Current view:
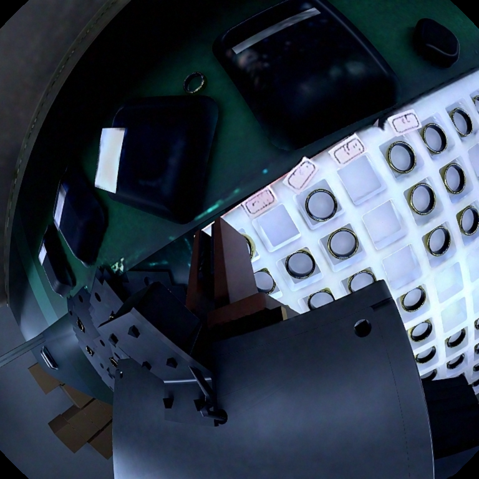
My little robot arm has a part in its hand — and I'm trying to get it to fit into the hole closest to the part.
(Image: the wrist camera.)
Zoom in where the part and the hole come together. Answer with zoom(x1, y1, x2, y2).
zoom(190, 180, 300, 290)
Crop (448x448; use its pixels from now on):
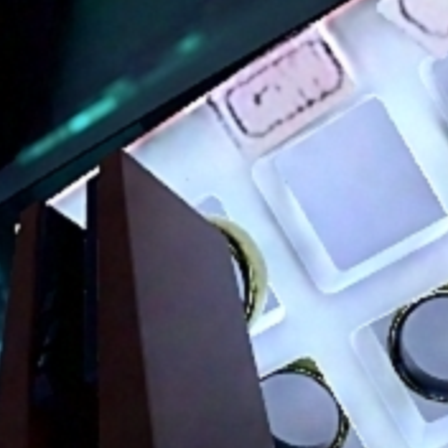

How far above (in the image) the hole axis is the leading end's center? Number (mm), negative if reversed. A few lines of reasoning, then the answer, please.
Leading end at (205, 279), hole at (193, 285)
Gap along the axis ≈ 14.3 mm
Pushed straight in, it lands at (232, 258)
Its miss has a component of 30.6 px up in the image
Scale that way ≈ 5.08 px/mm
Offset = 30.6 / 5.08 = 6.0 mm
So: +6.0

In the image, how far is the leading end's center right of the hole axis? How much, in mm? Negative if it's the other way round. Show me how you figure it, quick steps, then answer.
Leading end at (205, 279), hole at (193, 285)
Gap along the axis ≈ 14.3 mm
Pushed straight in, it lands at (232, 258)
Its miss has a component of 39.2 px right
Scale that way ≈ 4.99 px/mm
Offset = 39.2 / 4.99 = 7.9 mm
So: +7.9
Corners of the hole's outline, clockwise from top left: (104, 256), (212, 189), (287, 315), (175, 373)
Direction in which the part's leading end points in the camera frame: [0.38, -0.15, 0.91]
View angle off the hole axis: 27°
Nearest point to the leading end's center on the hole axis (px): (163, 307)
